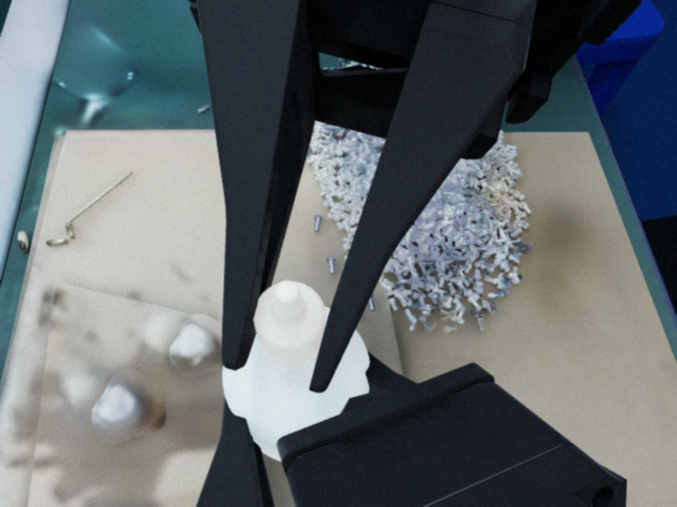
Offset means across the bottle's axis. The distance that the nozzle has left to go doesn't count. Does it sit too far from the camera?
Yes.
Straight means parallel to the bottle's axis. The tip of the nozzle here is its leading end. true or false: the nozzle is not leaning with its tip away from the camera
false
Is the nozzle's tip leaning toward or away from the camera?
It's leaning away from the camera.
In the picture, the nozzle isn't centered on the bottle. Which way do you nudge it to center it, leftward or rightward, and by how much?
Rightward, 1.4 mm
